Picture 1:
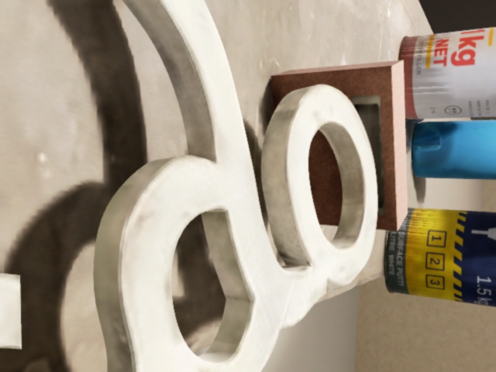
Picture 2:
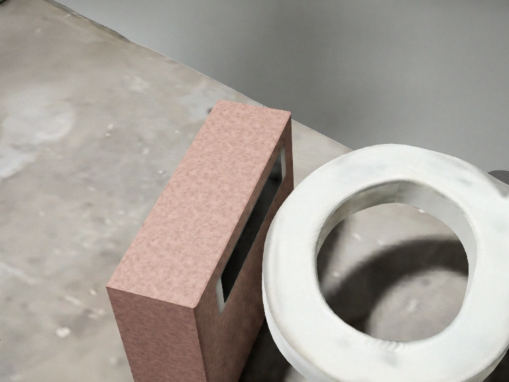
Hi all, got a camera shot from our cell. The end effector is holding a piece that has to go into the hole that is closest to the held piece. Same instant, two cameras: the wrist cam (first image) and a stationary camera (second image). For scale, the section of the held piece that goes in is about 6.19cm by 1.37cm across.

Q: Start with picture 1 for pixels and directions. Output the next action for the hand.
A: Swing the piece's tail end 6° right and 6° up in the image, pivoting on its leading end. Roll it 10° clockwise, as seen from its tail end. Shift the piece 3 mm right and 6 mm down in the image. Then push it straight in.
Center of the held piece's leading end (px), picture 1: [360, 149]
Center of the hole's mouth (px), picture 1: [368, 157]
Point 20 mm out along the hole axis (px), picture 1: [358, 167]
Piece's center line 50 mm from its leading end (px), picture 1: [321, 184]
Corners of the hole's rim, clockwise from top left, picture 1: [352, 104], [378, 103], [383, 208], [359, 206]
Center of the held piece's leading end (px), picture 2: [266, 244]
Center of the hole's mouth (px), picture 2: [254, 224]
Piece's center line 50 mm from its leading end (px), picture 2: [408, 276]
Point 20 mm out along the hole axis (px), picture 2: [308, 235]
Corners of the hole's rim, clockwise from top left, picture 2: [280, 152], [282, 180], [224, 304], [220, 276]
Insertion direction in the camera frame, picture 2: [-0.94, -0.19, 0.28]
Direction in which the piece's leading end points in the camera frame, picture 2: [-0.97, -0.21, 0.13]
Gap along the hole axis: 6 mm
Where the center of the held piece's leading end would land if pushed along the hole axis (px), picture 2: [248, 240]
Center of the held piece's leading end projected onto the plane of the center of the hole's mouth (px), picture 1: [364, 147]
